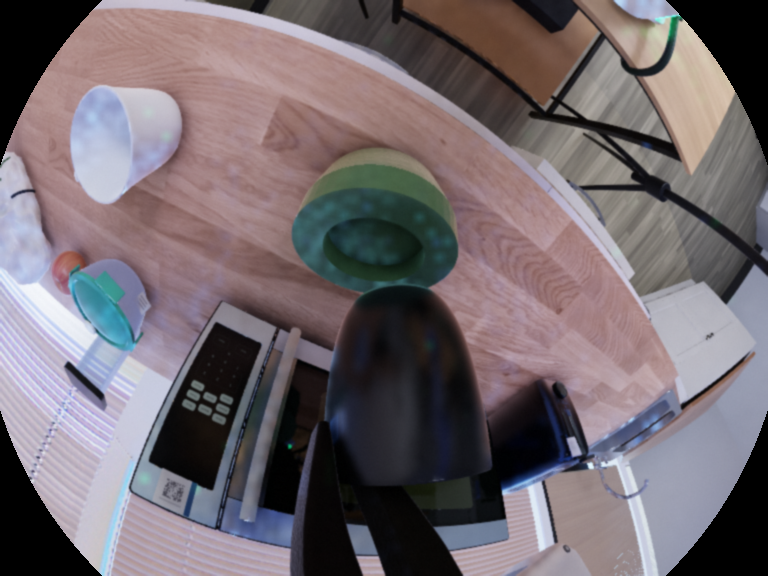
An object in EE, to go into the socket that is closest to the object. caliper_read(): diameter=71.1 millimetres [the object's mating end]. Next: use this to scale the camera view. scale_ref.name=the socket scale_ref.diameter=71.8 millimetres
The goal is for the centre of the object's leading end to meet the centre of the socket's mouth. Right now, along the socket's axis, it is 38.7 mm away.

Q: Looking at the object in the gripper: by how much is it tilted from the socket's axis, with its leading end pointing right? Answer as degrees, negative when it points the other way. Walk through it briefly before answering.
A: Leading end at [397, 309]
50 mm back along its center line: [402, 386]
If it were straight, that would be at [389, 387]
The difference has a component of 12.5 px right
At about 1.78 px/mm, that's 12.5 / 1.78 = 7.0 mm
Its back end leans asin(7.0 / 50) = 8° that way, so its leading end points left
So: -8

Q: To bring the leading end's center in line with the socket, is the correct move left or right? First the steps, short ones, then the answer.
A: Leading end at [397, 309], socket at [372, 254]
Gap along the axis ≈ 38.7 mm
Pushed straight in, it lands at [402, 260]
Its miss has a component of 29.8 px right
Scale that way ≈ 1.43 px/mm
Offset = 29.8 / 1.43 = 20.8 mm
So: Left

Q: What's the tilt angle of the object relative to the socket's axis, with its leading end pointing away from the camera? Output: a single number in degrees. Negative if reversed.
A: 5
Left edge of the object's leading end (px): [351, 308]
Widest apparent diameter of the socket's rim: 103 px
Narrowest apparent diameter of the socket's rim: 62 px
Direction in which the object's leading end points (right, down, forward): [-0.04, -0.82, 0.57]
